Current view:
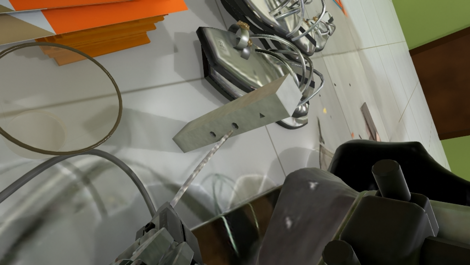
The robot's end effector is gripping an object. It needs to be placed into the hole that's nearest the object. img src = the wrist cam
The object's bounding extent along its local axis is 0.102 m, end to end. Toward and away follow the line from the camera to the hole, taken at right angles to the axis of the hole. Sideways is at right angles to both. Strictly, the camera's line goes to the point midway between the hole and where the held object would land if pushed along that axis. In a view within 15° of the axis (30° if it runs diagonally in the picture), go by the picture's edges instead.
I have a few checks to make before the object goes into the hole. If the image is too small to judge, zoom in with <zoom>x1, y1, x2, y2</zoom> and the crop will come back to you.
<zoom>180, 70, 280, 170</zoom>
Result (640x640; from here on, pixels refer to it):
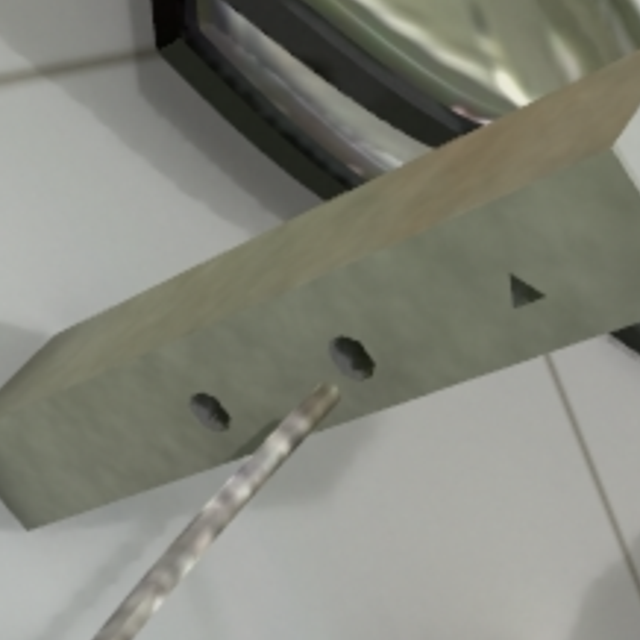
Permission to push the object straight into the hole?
No. Move the object 2.7 mm further from the camera. Then guide it straight in.
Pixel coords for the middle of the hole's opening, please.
(351, 358)
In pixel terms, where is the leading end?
(330, 391)
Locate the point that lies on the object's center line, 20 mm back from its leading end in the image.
(259, 481)
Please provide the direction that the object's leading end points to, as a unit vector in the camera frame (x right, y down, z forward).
[0.45, -0.60, 0.66]
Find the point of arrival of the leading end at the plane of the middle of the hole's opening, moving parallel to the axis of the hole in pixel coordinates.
(361, 350)
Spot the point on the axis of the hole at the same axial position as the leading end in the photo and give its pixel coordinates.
(319, 399)
